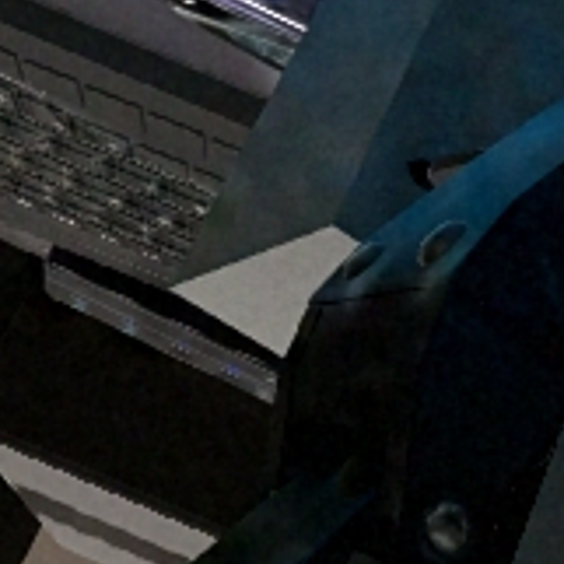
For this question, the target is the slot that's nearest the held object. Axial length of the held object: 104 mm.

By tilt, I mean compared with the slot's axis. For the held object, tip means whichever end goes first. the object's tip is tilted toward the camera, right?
no

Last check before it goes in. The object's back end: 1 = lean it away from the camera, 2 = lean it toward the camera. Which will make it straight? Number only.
1

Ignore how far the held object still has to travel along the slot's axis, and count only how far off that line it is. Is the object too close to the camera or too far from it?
Too close

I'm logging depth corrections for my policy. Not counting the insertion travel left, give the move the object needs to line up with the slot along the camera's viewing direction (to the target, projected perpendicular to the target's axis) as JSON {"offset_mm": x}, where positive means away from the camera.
{"offset_mm": 1.7}

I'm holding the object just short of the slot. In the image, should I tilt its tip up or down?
Down
